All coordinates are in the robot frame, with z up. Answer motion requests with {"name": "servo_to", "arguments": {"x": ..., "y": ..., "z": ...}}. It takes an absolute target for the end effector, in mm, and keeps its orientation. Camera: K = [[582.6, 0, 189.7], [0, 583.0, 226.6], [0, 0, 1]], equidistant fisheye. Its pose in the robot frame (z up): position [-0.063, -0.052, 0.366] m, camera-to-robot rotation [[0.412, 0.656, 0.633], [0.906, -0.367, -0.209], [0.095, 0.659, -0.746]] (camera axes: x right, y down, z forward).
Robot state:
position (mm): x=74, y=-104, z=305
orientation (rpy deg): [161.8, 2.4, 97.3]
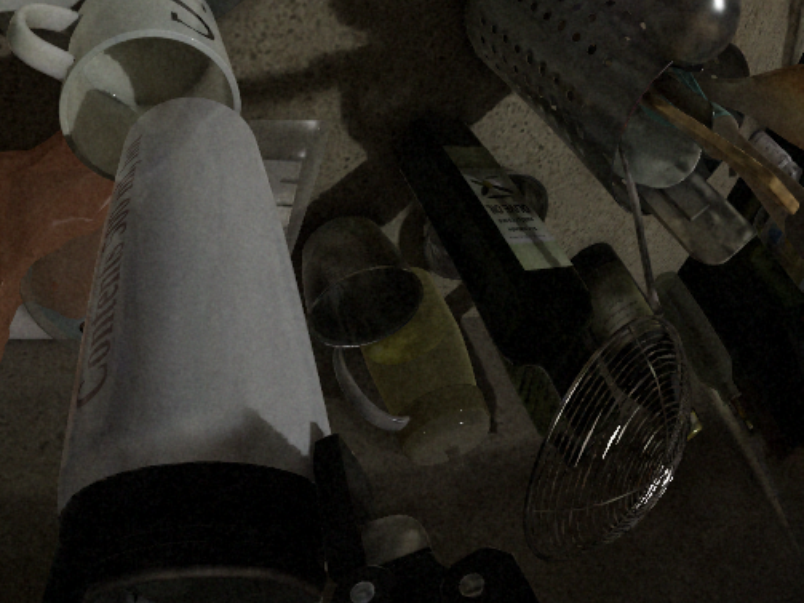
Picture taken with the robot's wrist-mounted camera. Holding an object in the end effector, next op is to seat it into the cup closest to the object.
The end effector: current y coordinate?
-104 mm

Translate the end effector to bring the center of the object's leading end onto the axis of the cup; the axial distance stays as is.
{"name": "servo_to", "arguments": {"x": 49, "y": -114, "z": 305}}
